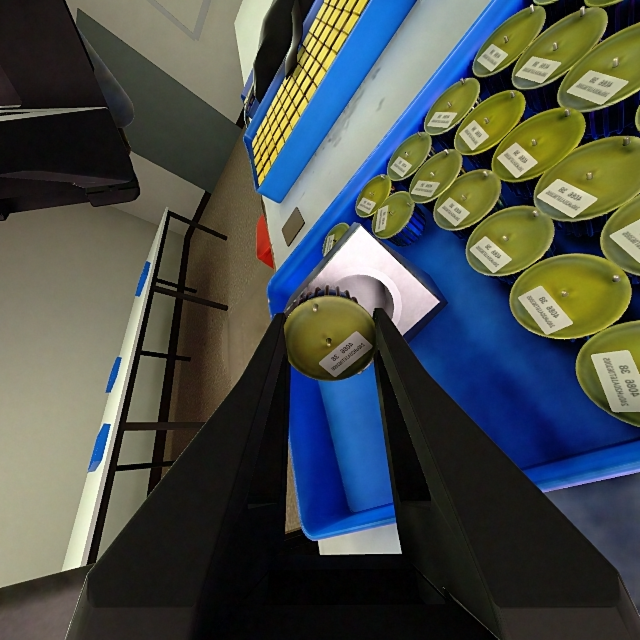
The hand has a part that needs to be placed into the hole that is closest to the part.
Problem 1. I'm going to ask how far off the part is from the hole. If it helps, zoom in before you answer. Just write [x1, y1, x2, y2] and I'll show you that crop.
[220, 250, 420, 450]
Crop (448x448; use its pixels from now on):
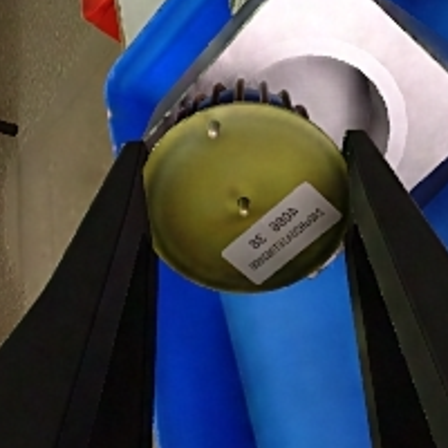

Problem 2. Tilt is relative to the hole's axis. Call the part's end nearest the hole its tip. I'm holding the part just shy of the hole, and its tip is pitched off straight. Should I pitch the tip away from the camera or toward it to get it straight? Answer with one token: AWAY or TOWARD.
AWAY

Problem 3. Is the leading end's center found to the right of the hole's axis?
No

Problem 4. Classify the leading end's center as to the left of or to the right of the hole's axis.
Left

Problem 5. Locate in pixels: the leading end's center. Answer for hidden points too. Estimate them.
(243, 144)

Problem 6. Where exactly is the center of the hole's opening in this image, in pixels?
(307, 136)

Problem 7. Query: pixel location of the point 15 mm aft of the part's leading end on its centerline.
(244, 176)

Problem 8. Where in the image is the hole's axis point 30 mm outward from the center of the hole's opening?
(327, 200)

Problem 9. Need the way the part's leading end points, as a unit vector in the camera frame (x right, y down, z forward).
[0.02, -0.41, 0.91]

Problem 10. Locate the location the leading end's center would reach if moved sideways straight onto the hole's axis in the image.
(308, 140)

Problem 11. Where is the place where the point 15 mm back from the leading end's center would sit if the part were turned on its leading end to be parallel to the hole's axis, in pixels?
(243, 174)

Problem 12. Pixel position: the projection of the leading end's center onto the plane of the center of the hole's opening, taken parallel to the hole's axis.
(243, 140)

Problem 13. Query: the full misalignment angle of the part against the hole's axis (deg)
2
